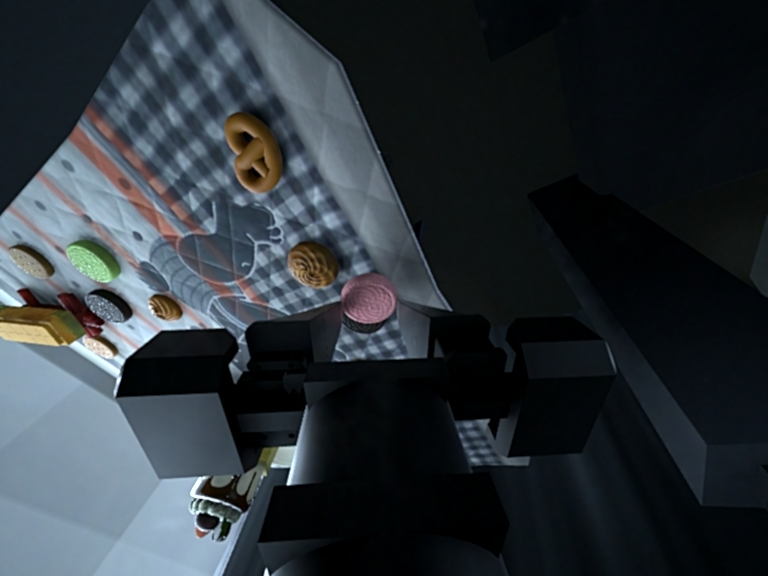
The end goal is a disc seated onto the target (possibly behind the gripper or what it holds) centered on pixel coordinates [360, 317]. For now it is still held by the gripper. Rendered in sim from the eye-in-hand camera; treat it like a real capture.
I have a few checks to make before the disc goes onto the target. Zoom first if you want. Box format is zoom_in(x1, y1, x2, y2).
zoom_in(300, 160, 510, 370)
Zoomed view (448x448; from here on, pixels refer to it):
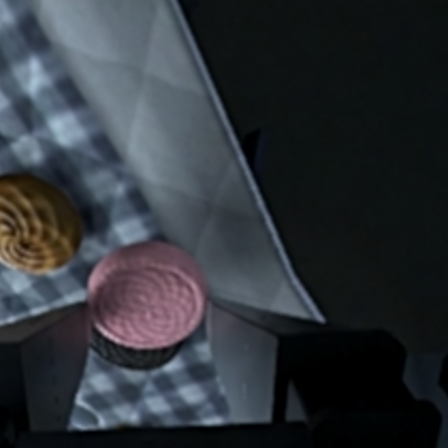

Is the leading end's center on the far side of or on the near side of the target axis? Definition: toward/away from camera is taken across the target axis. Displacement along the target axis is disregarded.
near side

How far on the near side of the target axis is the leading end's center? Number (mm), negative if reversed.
32.7

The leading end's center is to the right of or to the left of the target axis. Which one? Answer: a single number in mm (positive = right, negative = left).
0.4

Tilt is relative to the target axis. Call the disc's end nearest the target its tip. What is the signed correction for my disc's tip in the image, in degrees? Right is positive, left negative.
14°
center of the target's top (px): (128, 335)
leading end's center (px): (148, 287)
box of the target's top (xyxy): [77, 294, 180, 373]
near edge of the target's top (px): (142, 298)
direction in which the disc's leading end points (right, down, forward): [-0.06, -0.60, 0.80]
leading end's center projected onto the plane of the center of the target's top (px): (153, 274)
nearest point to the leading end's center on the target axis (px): (122, 349)
